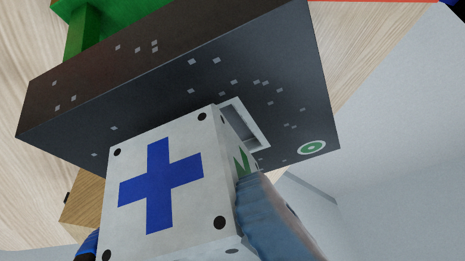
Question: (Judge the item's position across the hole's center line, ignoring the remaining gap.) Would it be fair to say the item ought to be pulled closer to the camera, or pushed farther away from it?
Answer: pushed
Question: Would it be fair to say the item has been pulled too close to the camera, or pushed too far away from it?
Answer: pulled
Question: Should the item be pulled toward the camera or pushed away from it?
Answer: pushed
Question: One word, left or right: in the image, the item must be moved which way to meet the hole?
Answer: right
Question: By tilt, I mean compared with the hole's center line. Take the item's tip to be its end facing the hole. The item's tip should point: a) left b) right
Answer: a
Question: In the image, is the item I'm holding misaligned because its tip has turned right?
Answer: Yes
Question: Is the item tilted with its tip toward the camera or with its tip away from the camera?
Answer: It's tilted 7.7° with its tip away from the camera.
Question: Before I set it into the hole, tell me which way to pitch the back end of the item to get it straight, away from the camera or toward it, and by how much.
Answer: Away from the camera by 7.7°
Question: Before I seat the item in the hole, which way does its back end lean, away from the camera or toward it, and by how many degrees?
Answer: Toward the camera, by 7.7 degrees.
